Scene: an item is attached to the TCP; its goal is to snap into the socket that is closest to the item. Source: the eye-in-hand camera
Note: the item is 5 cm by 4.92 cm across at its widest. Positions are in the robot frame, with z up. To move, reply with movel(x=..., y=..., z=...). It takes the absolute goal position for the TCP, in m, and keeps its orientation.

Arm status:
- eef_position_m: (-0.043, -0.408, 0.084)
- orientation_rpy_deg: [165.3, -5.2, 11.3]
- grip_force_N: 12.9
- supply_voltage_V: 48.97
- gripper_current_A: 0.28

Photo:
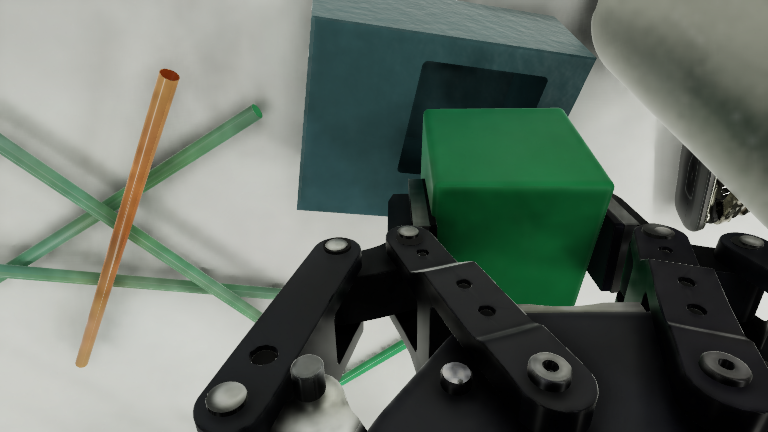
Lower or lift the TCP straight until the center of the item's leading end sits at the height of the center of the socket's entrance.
movel(x=-0.043, y=-0.408, z=0.063)
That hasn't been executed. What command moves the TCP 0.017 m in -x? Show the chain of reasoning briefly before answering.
Now at (-0.043, -0.408, 0.084)
Move by (-0.017, 0.000, 0.000)
x: -0.043 - 0.017 = -0.060
y: -0.408 + 0.000 = -0.408
z: 0.084 + 0.000 = 0.084
Final answer: movel(x=-0.060, y=-0.408, z=0.084)
